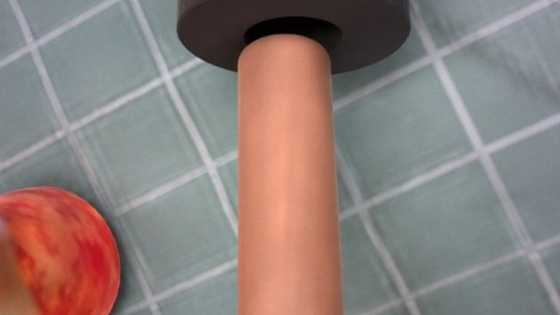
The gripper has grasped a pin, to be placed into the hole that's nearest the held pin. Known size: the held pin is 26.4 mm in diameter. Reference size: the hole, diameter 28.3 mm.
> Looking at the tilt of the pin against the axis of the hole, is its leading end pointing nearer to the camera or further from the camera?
further

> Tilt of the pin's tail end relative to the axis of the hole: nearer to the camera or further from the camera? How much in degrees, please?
nearer, 9°

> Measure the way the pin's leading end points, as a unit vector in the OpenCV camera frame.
[-0.03, -0.93, 0.36]

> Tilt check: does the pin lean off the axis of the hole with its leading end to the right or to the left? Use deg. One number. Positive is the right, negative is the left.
-1

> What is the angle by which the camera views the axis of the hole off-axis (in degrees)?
66°

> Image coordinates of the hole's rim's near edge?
(294, 16)

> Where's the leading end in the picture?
(283, 53)

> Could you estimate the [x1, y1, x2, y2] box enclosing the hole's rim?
[243, 16, 344, 57]

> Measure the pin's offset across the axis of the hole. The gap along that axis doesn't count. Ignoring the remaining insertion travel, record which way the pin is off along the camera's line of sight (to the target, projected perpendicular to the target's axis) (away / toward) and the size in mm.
Away, 4.5 mm

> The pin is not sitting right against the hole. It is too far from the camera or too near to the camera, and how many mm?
Too far from the camera, by 4.5 mm.

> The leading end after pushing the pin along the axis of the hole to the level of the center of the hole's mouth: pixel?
(283, 44)

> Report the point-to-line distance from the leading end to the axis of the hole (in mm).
5.3 mm
